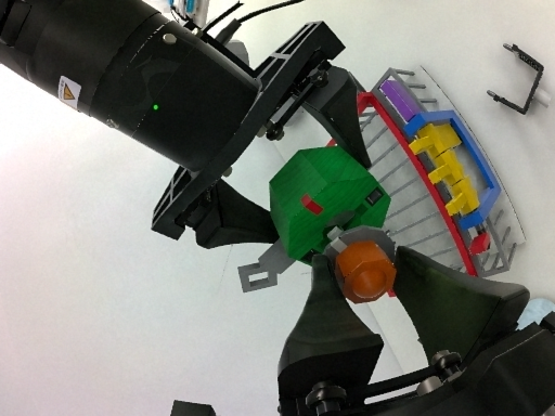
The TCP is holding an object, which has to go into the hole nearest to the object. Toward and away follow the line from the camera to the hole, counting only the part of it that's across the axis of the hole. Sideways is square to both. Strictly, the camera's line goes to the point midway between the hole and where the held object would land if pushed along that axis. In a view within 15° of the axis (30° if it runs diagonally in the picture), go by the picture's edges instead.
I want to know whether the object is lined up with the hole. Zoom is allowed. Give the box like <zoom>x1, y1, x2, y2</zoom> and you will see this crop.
<zoom>290, 180, 440, 330</zoom>
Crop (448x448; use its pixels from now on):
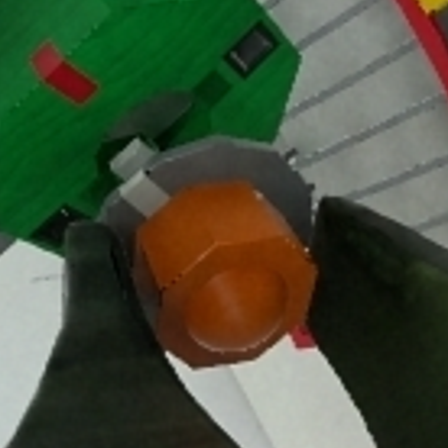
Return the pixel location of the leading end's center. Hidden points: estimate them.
(181, 199)
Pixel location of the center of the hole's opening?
(155, 142)
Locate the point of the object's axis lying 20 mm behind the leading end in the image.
(214, 262)
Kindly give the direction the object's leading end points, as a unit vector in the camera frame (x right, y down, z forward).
[-0.03, -0.40, 0.92]
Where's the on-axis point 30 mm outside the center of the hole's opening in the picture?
(234, 253)
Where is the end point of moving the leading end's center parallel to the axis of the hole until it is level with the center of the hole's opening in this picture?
(152, 156)
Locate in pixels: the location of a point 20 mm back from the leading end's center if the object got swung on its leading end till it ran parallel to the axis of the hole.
(235, 277)
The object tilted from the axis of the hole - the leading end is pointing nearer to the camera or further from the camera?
Further
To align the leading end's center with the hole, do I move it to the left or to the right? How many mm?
2.2 mm right
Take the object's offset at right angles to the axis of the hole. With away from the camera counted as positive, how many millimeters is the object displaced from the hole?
3.3 mm
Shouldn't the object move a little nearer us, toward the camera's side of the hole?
Yes
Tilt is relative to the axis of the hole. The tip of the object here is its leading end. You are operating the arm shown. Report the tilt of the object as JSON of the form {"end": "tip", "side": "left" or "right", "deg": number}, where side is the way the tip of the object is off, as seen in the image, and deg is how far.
{"end": "tip", "side": "right", "deg": 4}
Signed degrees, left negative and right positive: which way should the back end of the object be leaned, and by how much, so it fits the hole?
+4°
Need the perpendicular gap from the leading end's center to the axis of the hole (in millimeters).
4.0
